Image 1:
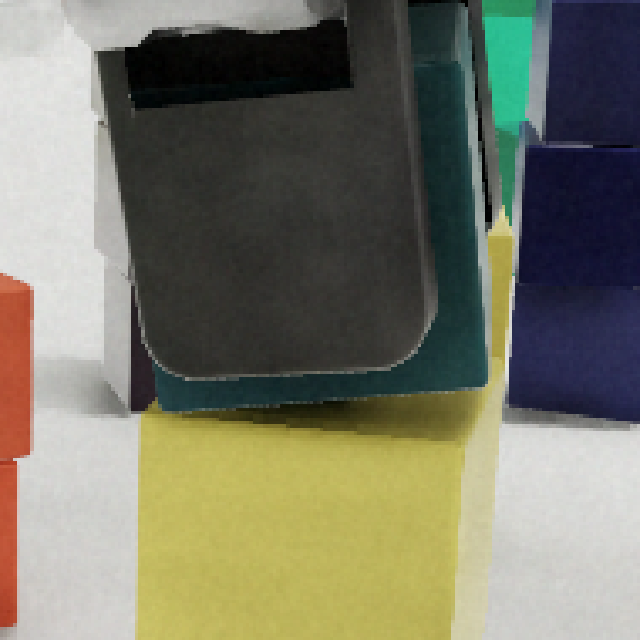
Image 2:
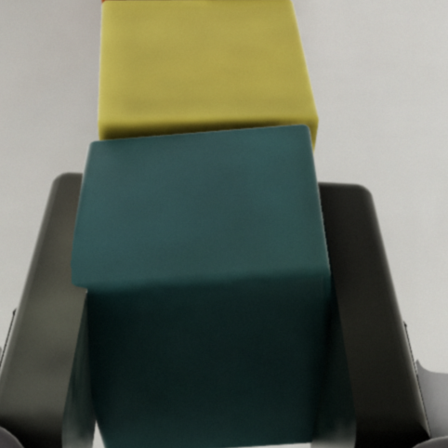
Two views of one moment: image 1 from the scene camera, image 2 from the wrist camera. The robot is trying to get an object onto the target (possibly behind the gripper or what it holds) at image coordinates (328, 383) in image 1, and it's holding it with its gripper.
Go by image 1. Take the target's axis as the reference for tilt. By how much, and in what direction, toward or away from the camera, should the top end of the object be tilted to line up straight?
3° away from the camera

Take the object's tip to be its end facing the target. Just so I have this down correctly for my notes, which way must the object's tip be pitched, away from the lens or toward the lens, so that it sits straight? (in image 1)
Toward

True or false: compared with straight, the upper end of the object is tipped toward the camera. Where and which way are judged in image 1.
True

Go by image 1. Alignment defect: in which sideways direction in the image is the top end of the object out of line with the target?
Left

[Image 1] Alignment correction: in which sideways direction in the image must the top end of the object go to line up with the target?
Right

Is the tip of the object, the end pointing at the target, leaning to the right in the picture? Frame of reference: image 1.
Yes

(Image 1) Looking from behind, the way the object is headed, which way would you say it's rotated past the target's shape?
Counterclockwise.

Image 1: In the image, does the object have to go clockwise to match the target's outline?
Yes.
